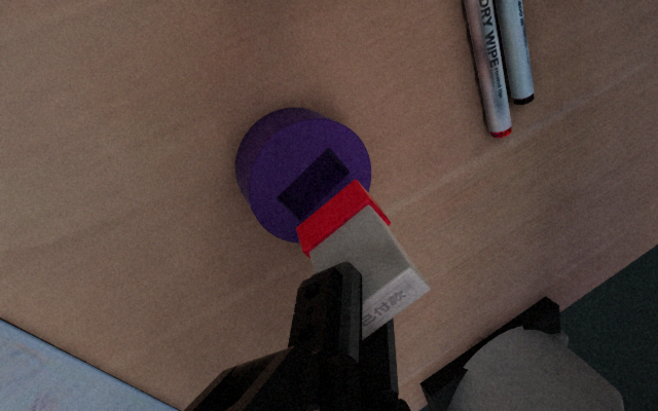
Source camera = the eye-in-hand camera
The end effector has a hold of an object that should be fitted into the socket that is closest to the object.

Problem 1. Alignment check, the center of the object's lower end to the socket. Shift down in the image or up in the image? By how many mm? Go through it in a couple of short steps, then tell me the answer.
Leading end at [336, 214], socket at [314, 184]
Gap along the axis ≈ 34.9 mm
Pushed straight in, it lands at [311, 190]
Its miss has a component of 5.5 px down in the image
Scale that way ≈ 1.65 px/mm
Offset = 5.5 / 1.65 = 3.3 mm
Final answer: 3.3 mm up
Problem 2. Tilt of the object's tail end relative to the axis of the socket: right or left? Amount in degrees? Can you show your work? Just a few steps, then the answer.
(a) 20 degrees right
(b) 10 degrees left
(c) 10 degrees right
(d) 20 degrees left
Leading end at [336, 214]
50 mm back along its center line: [367, 279]
If it were straight, that would be at [389, 266]
The difference has a component of 20.5 px left
At about 2.37 px/mm, that's 20.5 / 2.37 = 8.6 mm
Its tail end leans asin(8.6 / 50) = 10° that way, so its leading end points right
Final answer: b
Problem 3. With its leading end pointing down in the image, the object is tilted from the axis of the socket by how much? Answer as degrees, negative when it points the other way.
-5
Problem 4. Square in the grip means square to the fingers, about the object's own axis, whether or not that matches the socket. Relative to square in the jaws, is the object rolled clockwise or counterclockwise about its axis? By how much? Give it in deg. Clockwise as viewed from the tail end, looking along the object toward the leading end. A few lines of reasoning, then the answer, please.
Across its leading end, its midline runs from [307, 238] to [366, 190]
Square in the fingers, that would run from [306, 238] to [366, 191]
So it's rolled about 1° counterclockwise
Final answer: 1 degree counterclockwise
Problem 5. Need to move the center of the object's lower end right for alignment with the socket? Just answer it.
Yes
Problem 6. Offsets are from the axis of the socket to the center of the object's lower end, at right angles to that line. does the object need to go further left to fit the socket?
no
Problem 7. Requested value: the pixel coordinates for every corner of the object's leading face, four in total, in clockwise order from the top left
[295, 227], [355, 177], [376, 202], [318, 249]
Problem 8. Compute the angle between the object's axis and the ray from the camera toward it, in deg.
33
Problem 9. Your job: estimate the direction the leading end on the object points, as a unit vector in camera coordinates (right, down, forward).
[-0.22, -0.47, 0.85]
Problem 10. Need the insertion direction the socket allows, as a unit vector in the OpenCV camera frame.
[-0.39, -0.37, 0.84]
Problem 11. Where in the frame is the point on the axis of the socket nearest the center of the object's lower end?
[339, 208]
